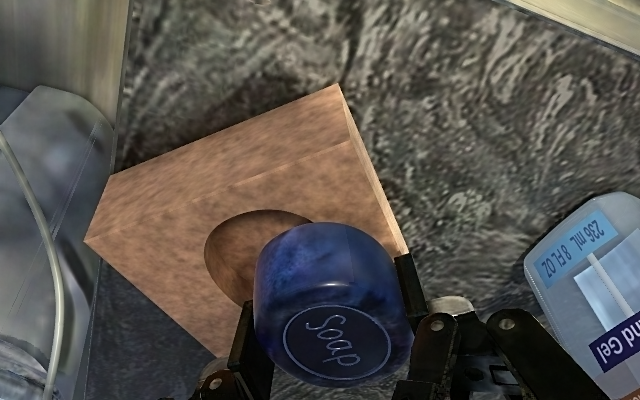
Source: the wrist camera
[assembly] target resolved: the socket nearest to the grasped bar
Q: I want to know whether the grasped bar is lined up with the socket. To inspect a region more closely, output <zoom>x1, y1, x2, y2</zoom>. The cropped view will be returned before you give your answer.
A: <zoom>150, 20, 530, 400</zoom>
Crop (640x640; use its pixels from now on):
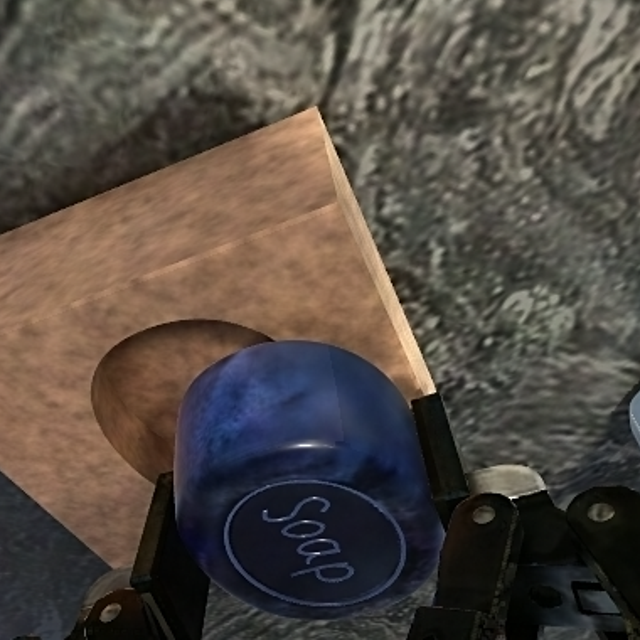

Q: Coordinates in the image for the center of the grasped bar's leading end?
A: (303, 440)

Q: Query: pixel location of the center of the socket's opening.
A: (219, 424)

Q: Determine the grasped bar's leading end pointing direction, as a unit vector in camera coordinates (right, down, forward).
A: [-0.09, -0.67, 0.74]

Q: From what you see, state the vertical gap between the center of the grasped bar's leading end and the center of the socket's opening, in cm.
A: 1.33

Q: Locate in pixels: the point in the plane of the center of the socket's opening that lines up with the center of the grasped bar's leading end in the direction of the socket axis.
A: (298, 398)

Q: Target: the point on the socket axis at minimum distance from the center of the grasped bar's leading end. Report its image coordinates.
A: (220, 467)

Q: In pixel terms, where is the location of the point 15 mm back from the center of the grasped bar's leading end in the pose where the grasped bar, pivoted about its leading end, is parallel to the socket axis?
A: (310, 493)

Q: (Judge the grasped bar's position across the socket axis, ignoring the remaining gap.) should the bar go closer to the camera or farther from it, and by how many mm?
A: farther from the camera, 8.0 mm

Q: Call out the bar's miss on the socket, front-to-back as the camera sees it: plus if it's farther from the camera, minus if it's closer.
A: -8.0 mm

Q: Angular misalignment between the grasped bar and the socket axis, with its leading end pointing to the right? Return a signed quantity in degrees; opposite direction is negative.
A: -0.3

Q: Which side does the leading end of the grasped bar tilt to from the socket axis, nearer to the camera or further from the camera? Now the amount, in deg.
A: 0.3 degrees nearer

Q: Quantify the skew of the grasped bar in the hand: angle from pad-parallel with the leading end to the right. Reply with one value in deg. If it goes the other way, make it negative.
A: -0.1

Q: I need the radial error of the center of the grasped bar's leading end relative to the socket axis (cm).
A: 2.22
